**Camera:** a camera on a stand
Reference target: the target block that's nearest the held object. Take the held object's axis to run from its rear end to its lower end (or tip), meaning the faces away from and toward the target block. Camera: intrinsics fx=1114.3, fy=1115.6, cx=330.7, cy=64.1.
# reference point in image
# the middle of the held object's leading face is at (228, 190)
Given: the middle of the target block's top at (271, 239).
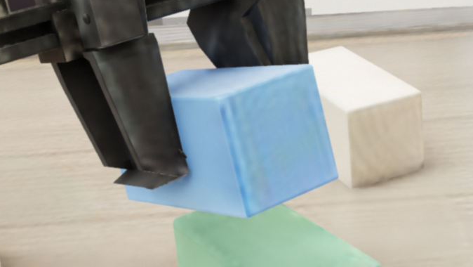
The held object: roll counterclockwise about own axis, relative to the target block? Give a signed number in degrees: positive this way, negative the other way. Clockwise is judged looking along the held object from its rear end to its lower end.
5

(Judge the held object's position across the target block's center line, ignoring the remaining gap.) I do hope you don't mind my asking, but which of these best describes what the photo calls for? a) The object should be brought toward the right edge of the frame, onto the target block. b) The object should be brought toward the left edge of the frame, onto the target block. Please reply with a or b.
a

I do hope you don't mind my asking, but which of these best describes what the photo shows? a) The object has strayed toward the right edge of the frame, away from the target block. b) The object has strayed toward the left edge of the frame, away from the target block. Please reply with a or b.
b

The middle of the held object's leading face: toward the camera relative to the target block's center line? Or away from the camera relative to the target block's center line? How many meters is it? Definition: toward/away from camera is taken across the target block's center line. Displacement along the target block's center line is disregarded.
0.002 m toward

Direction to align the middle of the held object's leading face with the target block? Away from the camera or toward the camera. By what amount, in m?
0.002 m away

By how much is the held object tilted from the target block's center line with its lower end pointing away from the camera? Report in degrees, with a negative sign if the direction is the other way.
-12

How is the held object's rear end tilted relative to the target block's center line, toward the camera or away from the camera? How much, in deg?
12 degrees away

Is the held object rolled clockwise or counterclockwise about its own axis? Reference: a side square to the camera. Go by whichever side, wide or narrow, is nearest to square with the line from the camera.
counterclockwise

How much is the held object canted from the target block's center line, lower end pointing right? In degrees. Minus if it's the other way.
8

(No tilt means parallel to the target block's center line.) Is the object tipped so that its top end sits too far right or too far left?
left
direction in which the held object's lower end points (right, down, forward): [0.23, 0.96, 0.15]
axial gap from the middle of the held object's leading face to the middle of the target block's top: 0.016 m
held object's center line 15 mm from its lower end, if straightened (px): (222, 136)
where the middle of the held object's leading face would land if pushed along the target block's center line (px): (234, 247)
